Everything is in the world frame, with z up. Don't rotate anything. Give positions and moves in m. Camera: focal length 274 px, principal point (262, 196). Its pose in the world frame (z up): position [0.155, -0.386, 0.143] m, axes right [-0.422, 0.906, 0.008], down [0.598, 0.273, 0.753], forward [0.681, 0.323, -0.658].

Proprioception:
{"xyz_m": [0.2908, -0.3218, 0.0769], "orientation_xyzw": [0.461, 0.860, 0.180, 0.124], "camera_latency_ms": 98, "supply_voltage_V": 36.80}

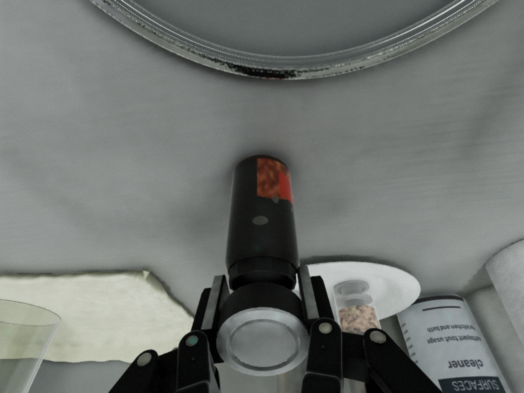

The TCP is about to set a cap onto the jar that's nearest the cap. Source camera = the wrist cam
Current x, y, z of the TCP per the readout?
[0.2908, -0.3218, 0.0769]
